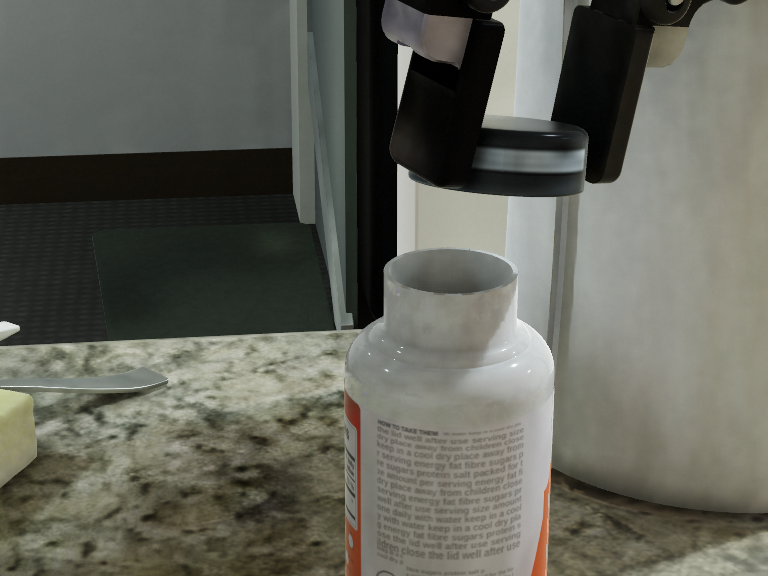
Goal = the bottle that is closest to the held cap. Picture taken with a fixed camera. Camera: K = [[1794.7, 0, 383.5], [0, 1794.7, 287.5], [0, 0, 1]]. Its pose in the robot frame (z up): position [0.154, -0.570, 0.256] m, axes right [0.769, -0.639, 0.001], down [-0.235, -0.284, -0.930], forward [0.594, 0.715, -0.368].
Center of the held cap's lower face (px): (495, 184)
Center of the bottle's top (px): (450, 270)
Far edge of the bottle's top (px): (452, 247)
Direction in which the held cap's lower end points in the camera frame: [-0.07, 0.98, 0.18]
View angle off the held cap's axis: 83°
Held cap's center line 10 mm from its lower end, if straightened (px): (496, 142)
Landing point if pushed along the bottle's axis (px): (493, 276)
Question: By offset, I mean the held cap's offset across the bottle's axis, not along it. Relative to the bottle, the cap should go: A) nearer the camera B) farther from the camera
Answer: B
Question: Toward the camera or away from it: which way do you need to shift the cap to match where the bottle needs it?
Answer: Away
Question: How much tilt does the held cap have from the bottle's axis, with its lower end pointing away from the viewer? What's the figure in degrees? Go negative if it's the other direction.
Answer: -11
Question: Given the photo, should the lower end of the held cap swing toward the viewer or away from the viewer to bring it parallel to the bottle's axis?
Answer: Away
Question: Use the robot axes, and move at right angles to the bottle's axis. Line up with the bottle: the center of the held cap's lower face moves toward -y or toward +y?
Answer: +y
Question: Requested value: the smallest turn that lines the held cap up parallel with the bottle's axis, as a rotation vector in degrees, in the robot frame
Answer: [6, -10, 0]
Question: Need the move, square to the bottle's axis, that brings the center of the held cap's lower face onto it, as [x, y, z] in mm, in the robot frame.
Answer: [-5.2, 9.1, 0.0]
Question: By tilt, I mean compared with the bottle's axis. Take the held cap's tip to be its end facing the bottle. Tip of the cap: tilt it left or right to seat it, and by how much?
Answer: Right by 4°
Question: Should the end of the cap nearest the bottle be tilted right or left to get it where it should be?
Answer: right
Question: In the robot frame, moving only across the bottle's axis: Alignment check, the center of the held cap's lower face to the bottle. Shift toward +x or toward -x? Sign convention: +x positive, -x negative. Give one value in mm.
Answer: -5.2
